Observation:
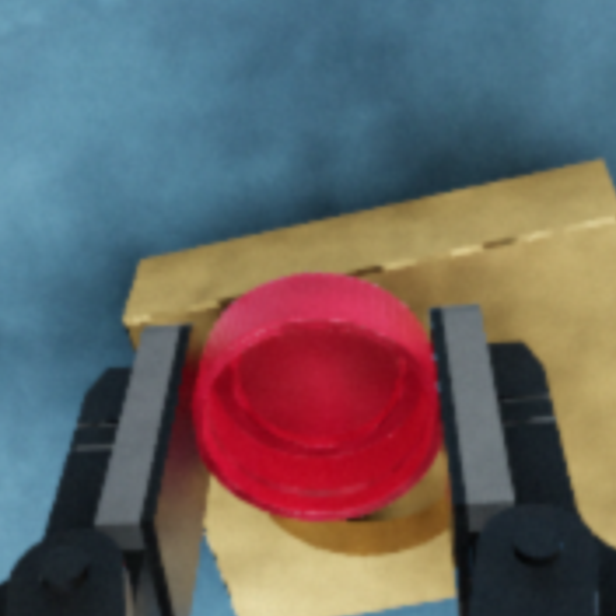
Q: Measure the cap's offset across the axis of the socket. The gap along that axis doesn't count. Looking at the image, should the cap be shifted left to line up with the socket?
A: No

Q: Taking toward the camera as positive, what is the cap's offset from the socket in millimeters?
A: 23.3 mm
